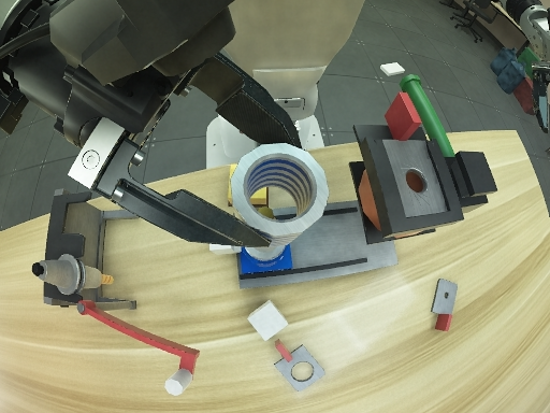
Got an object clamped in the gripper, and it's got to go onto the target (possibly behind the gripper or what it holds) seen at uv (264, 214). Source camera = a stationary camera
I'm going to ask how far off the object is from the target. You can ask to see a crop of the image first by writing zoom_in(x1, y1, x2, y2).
zoom_in(220, 180, 330, 290)
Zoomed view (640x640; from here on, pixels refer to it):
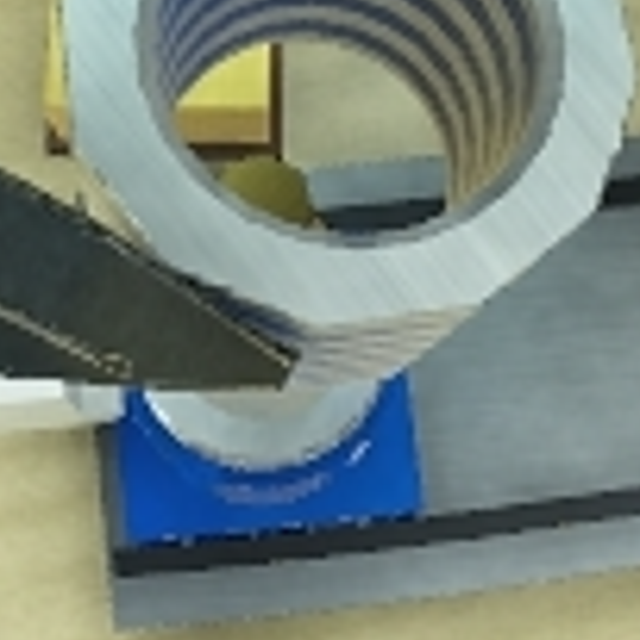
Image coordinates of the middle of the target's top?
(259, 203)
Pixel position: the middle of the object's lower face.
(302, 180)
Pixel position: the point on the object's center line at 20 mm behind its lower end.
(322, 126)
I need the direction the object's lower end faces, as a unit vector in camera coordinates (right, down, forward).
[-0.10, 0.28, 0.95]
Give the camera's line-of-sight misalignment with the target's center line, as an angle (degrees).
17
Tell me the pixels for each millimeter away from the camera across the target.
8.4
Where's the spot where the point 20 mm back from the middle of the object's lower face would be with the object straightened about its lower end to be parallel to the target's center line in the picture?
(307, 117)
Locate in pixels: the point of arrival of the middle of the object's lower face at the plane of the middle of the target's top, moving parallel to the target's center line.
(301, 197)
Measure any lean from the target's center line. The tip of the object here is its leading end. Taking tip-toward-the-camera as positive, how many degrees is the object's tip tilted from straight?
-2 degrees
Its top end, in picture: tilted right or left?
right
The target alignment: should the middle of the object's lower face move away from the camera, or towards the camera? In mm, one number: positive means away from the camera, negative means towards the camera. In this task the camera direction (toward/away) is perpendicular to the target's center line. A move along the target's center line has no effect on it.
-0.9
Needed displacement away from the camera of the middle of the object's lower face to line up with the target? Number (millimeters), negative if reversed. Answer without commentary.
-0.9
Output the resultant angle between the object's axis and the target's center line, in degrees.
5
